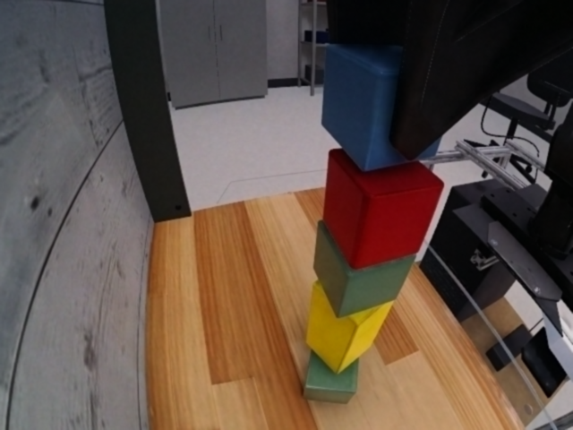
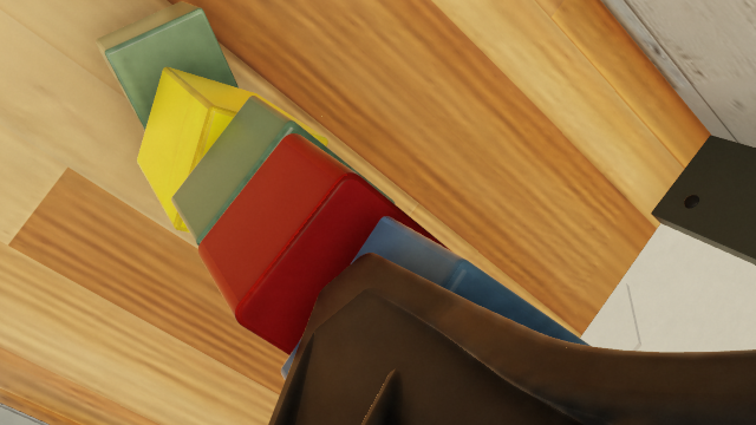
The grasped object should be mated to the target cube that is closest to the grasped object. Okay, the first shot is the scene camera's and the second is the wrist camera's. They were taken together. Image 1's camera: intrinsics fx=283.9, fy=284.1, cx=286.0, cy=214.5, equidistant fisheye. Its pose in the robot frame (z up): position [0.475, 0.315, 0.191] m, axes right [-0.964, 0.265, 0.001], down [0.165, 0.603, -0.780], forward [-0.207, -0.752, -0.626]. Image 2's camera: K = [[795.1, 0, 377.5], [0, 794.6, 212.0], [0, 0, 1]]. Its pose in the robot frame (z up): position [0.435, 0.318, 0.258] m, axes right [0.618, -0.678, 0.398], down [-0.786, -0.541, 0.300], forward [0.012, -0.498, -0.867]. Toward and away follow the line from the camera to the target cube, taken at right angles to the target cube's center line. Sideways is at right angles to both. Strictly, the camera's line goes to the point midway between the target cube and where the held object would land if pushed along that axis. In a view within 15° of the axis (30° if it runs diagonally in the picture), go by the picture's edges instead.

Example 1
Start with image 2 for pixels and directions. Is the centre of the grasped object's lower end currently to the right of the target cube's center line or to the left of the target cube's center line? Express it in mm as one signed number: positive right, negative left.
0
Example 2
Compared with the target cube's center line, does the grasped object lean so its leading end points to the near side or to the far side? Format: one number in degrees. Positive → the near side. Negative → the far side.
-8
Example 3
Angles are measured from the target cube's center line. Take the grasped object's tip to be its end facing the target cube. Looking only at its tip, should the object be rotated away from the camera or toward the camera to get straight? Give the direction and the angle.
Toward the camera, 8°
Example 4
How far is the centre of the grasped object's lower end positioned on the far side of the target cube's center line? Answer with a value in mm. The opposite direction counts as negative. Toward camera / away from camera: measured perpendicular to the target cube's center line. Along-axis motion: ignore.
9
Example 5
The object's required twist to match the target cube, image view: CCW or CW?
CW
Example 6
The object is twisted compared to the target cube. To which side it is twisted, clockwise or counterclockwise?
Counterclockwise
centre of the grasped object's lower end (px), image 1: (377, 140)
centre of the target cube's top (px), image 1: (386, 164)
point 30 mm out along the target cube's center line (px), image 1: (402, 70)
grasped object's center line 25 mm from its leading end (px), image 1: (390, 68)
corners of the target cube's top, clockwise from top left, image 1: (325, 148), (397, 142), (449, 184), (368, 197)
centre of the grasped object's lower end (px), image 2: (400, 334)
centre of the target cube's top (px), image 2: (356, 291)
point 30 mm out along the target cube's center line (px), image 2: (445, 382)
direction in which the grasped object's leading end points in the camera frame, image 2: [-0.33, -0.19, 0.92]
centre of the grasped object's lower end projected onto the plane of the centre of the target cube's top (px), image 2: (388, 322)
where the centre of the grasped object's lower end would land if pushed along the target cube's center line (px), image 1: (375, 152)
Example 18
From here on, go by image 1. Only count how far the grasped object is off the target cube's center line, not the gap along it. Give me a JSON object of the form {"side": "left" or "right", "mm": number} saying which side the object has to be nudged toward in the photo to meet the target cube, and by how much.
{"side": "right", "mm": 4}
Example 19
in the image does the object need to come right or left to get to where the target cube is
right
